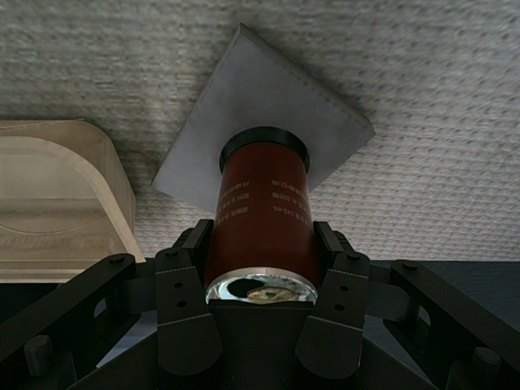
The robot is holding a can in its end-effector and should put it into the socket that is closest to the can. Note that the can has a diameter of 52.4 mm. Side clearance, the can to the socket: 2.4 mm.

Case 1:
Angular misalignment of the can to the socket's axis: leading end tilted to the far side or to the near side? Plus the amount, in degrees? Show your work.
If it were straight, the can would be seen about 41° from end-on
It's seen about 40° from end-on
Its rear end leans 41 - 40 = 1° to the near side, so its leading end points to the far side
Answer: far side, 1°
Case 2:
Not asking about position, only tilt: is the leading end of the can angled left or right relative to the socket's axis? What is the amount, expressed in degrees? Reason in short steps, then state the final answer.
Leading end at x=264, y=173
50 mm back along its center line: x=263, y=235
If it were straight, that would be at x=265, y=236
The difference has a component of 2.5 px left
At about 1.91 px/mm, that's 2.5 / 1.91 = 1.3 mm
Its rear end leans asin(1.3 / 50) = 1° that way, so its leading end points right
Answer: right, 1°
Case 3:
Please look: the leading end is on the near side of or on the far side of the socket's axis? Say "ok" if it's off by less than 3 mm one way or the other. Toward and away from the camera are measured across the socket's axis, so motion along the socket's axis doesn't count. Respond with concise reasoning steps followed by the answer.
Leading end at x=264, y=173, socket at x=264, y=165
Gap along the axis ≈ 1.2 mm
Pushed straight in, it lands at x=264, y=172
Its miss has a component of 6.8 px to the far side
Scale that way ≈ 1.2 px/mm
Offset = 6.8 / 1.2 = 5.7 mm
Answer: far side
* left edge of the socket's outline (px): x=219, y=166
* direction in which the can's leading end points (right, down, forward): [0.02, -0.69, 0.72]
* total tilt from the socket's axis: 2°
